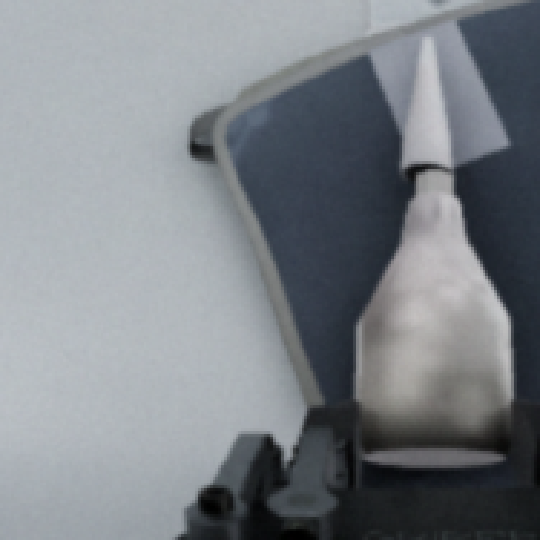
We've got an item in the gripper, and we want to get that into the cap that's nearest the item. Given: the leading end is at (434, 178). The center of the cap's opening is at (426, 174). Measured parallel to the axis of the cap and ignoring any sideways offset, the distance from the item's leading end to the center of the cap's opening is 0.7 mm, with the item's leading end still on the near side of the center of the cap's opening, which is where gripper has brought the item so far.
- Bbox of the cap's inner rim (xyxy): [404, 163, 448, 183]
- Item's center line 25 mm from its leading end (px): (434, 254)
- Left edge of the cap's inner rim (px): (404, 173)
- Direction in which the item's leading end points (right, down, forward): [0.02, -0.92, 0.39]
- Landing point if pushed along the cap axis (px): (434, 176)
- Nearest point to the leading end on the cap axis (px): (426, 176)

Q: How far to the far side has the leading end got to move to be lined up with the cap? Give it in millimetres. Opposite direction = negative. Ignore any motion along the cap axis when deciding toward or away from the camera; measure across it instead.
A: -1.7

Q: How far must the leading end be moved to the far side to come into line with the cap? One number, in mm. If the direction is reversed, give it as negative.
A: -1.7

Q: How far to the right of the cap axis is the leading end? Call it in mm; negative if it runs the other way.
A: +2.4

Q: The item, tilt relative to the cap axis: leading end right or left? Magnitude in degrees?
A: 1° left

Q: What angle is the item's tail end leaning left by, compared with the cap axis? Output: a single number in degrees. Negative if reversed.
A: -1
